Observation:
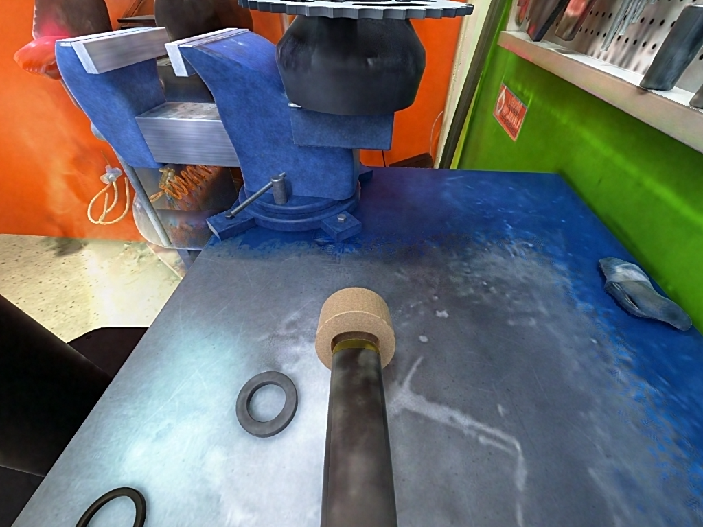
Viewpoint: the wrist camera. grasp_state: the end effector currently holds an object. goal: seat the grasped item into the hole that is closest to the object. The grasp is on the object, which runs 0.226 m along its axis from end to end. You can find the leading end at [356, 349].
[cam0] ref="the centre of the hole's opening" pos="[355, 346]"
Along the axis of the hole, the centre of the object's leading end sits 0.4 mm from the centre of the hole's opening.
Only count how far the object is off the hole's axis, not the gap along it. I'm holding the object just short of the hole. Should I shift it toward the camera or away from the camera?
I should shift it toward the camera.
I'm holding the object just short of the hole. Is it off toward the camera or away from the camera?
It's off away from the camera.
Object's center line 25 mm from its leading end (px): [356, 378]
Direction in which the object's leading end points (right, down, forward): [0.00, -0.38, 0.93]
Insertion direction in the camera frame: [0.00, -0.37, 0.93]
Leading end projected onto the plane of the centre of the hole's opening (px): [356, 349]
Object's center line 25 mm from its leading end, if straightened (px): [356, 378]
